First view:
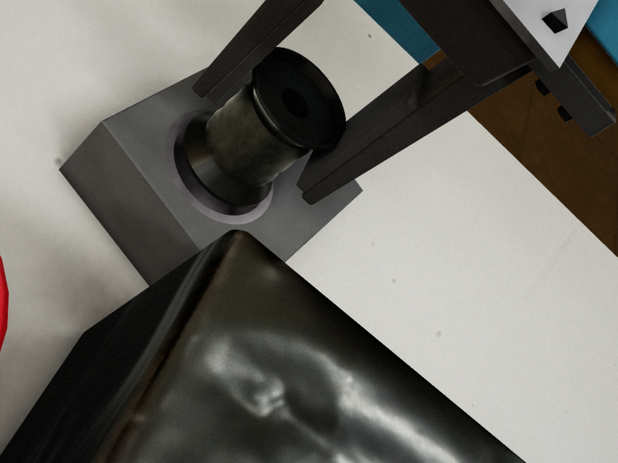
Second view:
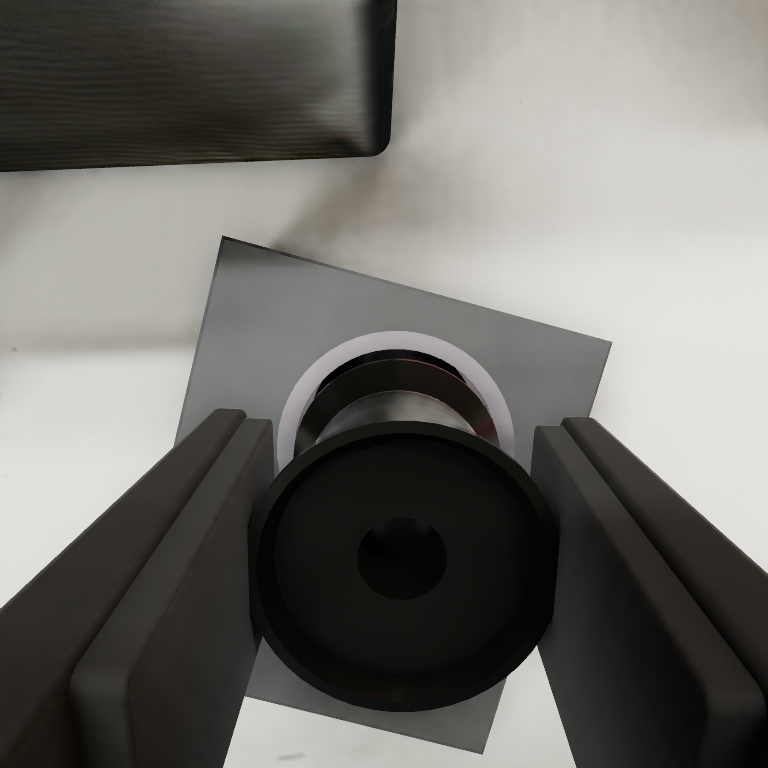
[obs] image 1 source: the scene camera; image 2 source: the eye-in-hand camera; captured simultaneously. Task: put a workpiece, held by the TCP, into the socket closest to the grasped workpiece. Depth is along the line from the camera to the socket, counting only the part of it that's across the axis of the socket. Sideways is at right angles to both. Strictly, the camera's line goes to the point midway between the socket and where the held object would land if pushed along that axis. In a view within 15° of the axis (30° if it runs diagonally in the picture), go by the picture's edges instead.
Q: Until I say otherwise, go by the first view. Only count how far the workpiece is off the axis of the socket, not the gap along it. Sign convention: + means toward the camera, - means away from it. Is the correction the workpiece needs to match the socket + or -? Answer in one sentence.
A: The correction is +.
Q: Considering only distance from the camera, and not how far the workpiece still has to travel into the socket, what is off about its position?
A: It is too far from the camera
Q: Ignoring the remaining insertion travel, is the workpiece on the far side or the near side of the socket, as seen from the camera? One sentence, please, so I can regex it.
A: It is on the far side.
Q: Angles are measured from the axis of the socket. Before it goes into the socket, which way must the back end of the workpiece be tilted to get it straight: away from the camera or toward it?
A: The back end must be tilted 5° toward the camera.
